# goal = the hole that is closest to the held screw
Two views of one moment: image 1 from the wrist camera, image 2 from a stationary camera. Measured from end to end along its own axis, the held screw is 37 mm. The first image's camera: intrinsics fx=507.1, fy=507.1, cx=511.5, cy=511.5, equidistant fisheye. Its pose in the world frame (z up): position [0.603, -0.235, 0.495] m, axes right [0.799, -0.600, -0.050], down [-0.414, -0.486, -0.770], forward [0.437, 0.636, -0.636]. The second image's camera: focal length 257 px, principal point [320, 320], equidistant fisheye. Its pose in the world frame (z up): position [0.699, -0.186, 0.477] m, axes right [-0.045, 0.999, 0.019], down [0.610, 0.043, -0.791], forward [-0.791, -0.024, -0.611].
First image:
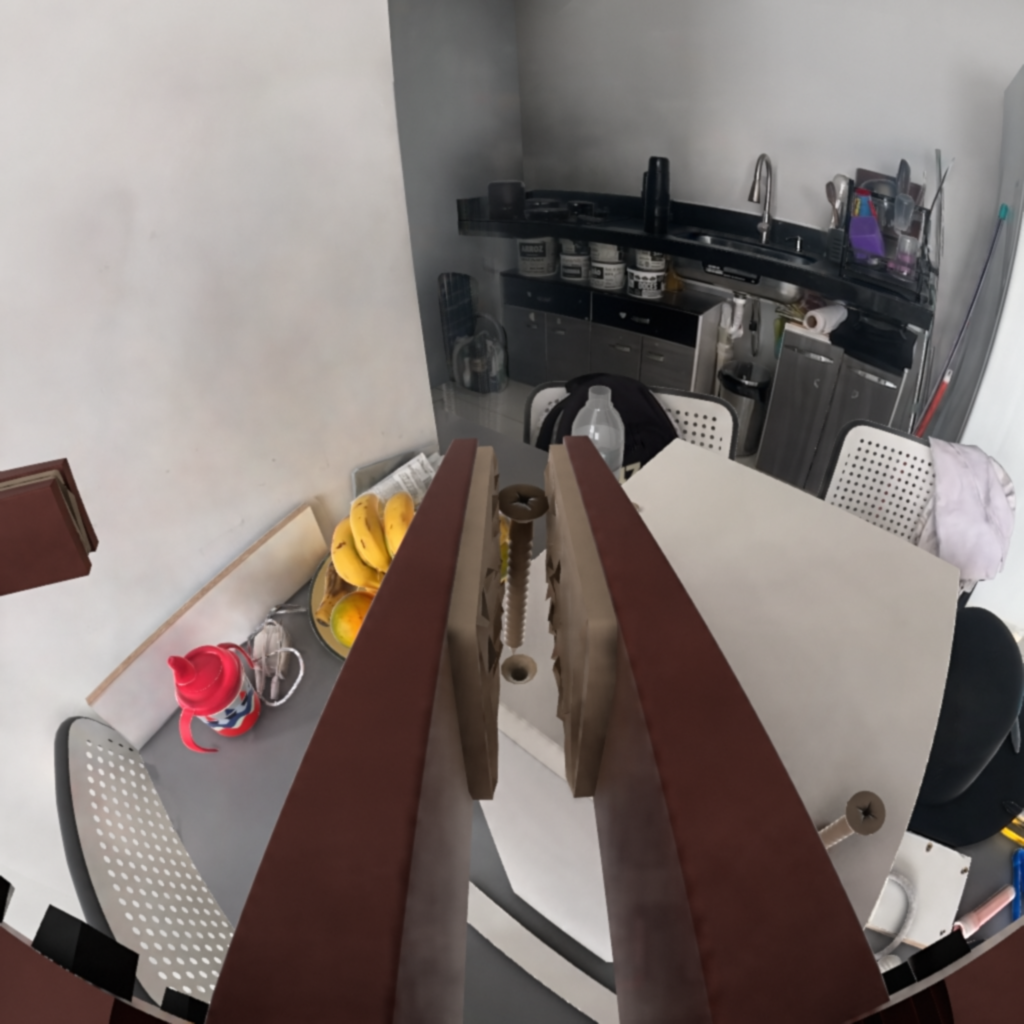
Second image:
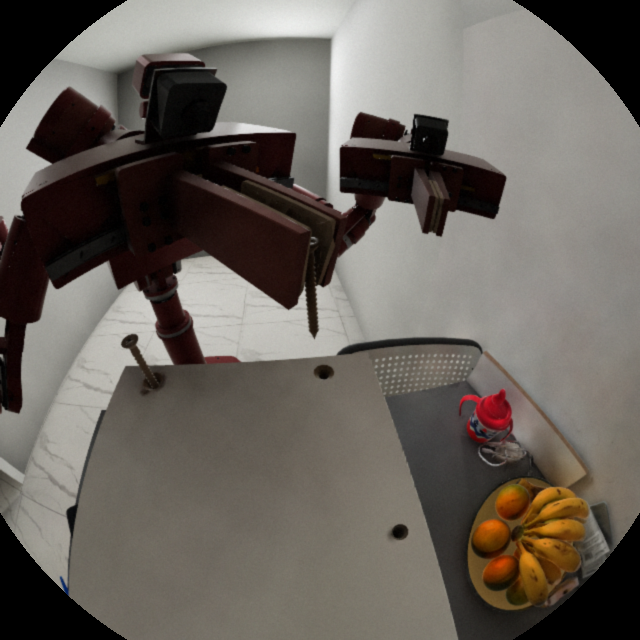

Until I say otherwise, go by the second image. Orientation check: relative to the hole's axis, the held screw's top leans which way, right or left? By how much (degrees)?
3 degrees left
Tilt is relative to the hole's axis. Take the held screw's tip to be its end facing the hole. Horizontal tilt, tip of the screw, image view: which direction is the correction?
Left
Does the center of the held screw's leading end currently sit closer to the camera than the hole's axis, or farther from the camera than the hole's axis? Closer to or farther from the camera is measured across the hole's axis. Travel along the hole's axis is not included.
farther
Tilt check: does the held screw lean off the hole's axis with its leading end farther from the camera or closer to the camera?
farther
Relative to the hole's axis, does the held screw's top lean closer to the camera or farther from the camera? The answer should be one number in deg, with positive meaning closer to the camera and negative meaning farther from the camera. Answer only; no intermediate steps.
4
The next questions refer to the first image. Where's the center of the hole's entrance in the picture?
[519, 668]
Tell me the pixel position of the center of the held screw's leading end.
[513, 654]
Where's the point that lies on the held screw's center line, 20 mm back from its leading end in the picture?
[517, 583]
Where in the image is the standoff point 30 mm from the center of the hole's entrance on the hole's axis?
[511, 571]
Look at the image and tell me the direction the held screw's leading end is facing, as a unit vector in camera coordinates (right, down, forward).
[-0.04, 0.77, 0.64]
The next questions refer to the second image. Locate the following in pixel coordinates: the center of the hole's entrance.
[323, 372]
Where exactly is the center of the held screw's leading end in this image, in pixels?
[314, 339]
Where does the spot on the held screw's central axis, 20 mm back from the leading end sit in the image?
[310, 292]
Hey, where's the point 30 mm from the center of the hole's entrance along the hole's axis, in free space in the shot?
[326, 305]
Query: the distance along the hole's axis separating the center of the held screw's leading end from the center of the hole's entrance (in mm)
13.0
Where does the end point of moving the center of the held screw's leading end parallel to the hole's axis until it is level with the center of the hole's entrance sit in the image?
[314, 364]
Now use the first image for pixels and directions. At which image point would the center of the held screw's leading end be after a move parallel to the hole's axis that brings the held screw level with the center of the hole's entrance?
[516, 689]
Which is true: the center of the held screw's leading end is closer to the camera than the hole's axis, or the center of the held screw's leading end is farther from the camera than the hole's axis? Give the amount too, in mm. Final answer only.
5.1 mm closer
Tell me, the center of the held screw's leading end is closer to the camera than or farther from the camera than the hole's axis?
closer
